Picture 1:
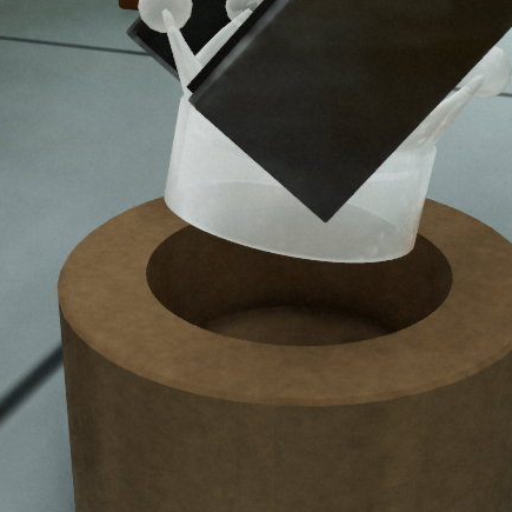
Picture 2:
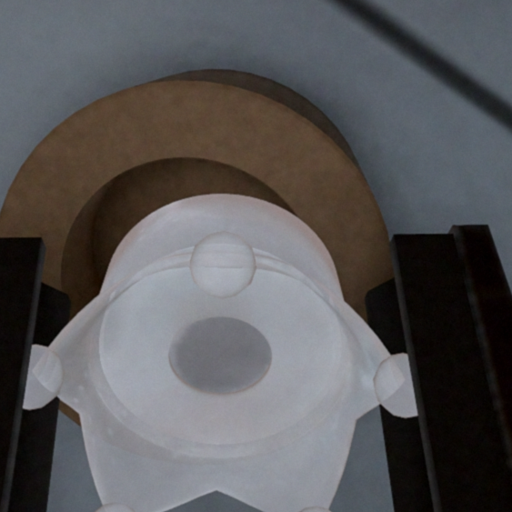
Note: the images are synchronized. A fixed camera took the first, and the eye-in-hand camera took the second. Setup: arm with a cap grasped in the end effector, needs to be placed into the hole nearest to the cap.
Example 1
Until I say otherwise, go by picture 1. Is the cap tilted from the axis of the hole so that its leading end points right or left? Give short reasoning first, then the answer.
Leading end at (289, 217)
10 mm back along its center line: (302, 155)
If it were straight, that would be at (290, 156)
The difference has a component of 11.6 px right
At about 6.69 px/mm, that's 11.6 / 6.69 = 1.7 mm
Its rear end leans asin(1.7 / 10) = 10° that way, so its leading end points left
Final answer: Left

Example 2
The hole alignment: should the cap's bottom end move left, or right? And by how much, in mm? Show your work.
Leading end at (289, 217), hole at (299, 266)
Gap along the axis ≈ 5.0 mm
Pushed straight in, it lands at (289, 247)
Its miss has a component of 10.6 px left
Scale that way ≈ 6.6 px/mm
Offset = 10.6 / 6.6 = 1.6 mm
Final answer: 1.6 mm right

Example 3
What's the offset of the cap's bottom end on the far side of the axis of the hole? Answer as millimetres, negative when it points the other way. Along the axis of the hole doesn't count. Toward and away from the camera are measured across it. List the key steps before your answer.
Picture 1: leading end at (289, 217), hole at (299, 266)
Picture 2: leading end at (222, 298), hole at (188, 285)
Let g be the gap along the axis, d the offset away from picture 1's camera, and s the offset to the right in picture 1
s ≈ -1.6 mm
In picture 1 it looks 7.3 mm out along the axis: 0.89 g + 0.45 d = 7.3
In picture 2 it looks 6.0 mm across the axis (right is positive): 0.99 d + 0.13 s = 6.0
Solving: g = 5.0 mm, d = 6.3 mm
Final answer: +6.3

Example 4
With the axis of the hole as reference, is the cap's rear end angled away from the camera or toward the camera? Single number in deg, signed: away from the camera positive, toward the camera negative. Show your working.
If it were straight, the cap would be seen about 66° from end-on
It's seen about 74° from end-on
Its rear end leans 74 - 66 = 8° away from the camera, so its leading end points toward the camera
Final answer: +8
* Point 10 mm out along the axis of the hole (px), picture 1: (300, 204)
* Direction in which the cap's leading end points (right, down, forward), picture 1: [-0.19, 0.95, 0.25]
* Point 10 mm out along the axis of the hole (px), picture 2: (178, 308)
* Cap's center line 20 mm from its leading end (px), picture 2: (219, 381)
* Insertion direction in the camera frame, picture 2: [0.08, -0.20, 0.98]
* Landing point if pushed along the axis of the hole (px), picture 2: (225, 287)
